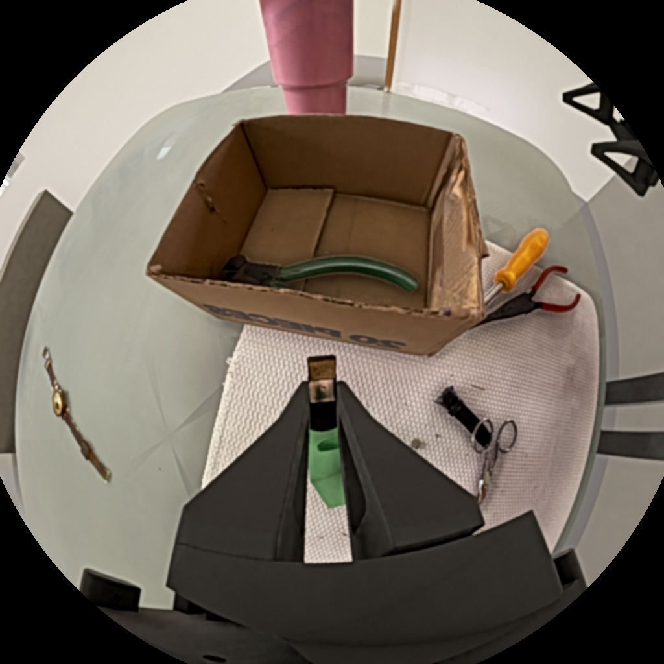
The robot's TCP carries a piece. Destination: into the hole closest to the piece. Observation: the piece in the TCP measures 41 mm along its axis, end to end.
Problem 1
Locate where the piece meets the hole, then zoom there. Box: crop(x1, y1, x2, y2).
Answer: crop(200, 340, 360, 500)
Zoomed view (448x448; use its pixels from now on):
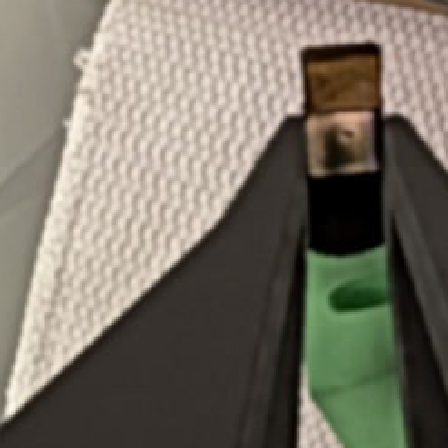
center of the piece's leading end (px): (348, 250)
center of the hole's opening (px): (391, 285)
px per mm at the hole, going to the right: 5.8
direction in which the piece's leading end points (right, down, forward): [0.01, 0.92, 0.39]
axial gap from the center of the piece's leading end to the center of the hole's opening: 5.9 mm
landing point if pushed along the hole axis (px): (358, 272)
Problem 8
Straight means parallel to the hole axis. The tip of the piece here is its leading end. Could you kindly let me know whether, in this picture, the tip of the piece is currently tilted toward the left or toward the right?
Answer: The tip is tilted toward the left.
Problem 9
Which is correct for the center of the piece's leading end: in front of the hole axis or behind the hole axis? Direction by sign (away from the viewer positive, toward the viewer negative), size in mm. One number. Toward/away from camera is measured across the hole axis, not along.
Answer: +6.1
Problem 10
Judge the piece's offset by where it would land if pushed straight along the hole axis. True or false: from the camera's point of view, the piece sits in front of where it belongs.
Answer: False
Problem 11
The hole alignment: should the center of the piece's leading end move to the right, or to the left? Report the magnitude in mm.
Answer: right, 4.6 mm
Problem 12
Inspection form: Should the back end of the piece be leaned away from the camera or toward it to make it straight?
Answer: The back end should be leaned 5° away from the camera.
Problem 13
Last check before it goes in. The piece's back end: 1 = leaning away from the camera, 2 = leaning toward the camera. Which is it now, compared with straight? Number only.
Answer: 2
